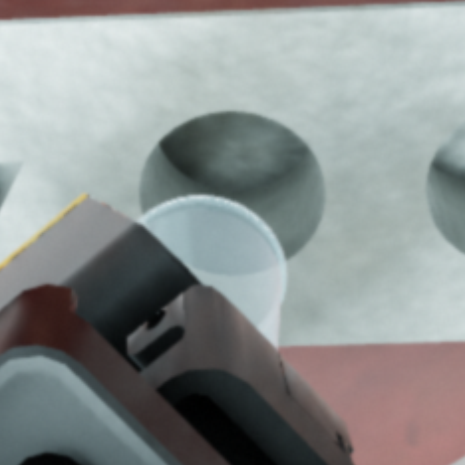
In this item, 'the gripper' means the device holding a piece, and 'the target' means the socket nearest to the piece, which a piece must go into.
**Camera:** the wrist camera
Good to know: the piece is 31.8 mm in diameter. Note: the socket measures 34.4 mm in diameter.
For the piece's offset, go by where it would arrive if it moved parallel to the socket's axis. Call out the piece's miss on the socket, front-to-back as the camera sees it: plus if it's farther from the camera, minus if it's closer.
+14.2 mm
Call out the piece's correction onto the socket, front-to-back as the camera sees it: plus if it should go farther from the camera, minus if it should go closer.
-14.2 mm
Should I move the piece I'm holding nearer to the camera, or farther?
I should move it nearer.
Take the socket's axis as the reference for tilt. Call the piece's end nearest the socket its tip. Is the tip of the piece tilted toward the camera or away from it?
away
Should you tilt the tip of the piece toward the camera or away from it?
toward
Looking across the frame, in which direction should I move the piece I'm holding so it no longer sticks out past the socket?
To the right.
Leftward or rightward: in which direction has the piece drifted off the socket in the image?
Leftward
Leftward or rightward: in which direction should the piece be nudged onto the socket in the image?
Rightward
